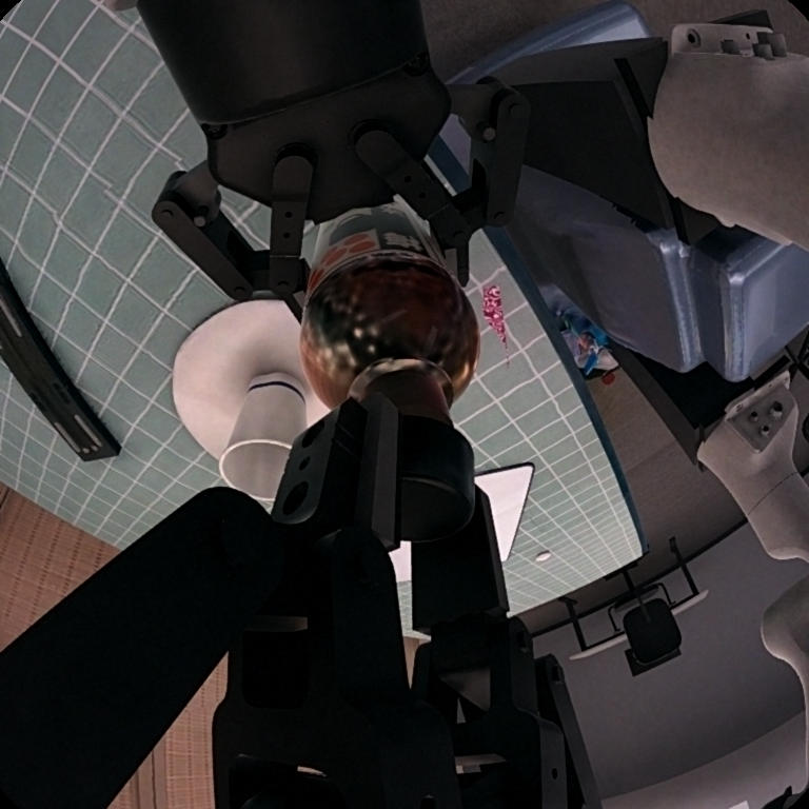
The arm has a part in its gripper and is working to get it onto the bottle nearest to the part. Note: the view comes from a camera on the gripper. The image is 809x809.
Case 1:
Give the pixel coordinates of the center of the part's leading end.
x=413, y=458
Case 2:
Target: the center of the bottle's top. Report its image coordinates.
x=408, y=440
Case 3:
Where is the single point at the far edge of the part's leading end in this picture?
x=419, y=493
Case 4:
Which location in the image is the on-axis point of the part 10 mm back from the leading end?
x=409, y=490
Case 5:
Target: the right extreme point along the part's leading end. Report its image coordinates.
x=474, y=456
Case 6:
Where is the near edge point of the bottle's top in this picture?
x=401, y=405
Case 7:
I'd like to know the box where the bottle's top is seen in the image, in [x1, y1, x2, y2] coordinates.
[360, 404, 454, 469]
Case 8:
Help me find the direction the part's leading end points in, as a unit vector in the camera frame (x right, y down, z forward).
[0.10, -0.67, 0.74]
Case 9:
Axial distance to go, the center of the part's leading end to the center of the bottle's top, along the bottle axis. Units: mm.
6.3 mm
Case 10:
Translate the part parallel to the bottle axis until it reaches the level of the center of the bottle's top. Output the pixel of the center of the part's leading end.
x=409, y=440
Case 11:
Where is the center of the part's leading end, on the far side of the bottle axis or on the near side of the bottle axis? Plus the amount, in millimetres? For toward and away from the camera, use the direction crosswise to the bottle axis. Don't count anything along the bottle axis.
0.2 mm to the far side
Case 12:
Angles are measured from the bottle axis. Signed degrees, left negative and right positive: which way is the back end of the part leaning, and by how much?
-13°
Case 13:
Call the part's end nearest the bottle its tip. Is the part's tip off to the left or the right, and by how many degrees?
The right, 13°
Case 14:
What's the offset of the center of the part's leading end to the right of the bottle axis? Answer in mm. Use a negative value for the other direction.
0.3
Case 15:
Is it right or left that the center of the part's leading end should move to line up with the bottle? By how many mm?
0.3 mm left
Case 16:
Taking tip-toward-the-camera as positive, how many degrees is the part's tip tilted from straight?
-3 degrees
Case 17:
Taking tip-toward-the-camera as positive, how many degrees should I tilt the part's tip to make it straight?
3 degrees
